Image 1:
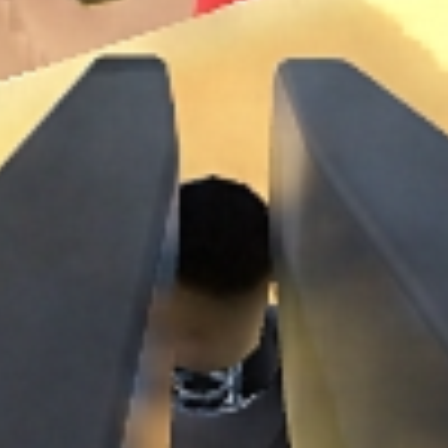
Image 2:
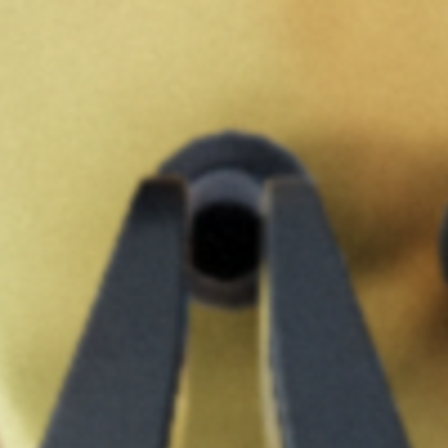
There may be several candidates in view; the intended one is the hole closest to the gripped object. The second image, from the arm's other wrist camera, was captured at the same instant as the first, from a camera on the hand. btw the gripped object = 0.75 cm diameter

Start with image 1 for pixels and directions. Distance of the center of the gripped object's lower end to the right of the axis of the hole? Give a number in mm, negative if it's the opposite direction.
0.0
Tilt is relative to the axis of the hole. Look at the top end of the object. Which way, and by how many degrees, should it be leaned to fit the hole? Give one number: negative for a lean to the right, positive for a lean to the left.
+5°
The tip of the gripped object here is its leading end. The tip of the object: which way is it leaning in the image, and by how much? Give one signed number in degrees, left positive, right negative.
5°
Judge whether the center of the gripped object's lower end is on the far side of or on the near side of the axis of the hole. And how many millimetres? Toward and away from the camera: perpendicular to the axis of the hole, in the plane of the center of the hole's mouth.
Far side, 0.2 mm
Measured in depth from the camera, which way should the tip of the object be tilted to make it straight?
Toward the camera
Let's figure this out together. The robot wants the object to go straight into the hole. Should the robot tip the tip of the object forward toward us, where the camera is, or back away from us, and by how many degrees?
Forward toward us, 19 degrees.
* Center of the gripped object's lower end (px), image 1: [202, 316]
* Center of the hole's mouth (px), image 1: [203, 350]
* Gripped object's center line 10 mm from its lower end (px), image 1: [213, 251]
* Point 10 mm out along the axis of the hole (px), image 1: [199, 241]
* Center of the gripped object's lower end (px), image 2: [225, 208]
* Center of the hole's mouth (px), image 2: [227, 213]
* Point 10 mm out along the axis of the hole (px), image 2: [219, 203]
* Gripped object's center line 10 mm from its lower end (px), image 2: [225, 235]
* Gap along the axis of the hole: 3.0 mm
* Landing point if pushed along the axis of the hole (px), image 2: [227, 211]
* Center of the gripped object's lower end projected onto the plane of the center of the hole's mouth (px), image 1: [203, 347]
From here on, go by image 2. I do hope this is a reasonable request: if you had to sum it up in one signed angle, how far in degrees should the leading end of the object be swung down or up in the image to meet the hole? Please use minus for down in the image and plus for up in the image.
-19°
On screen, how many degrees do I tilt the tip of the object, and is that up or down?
19°, down
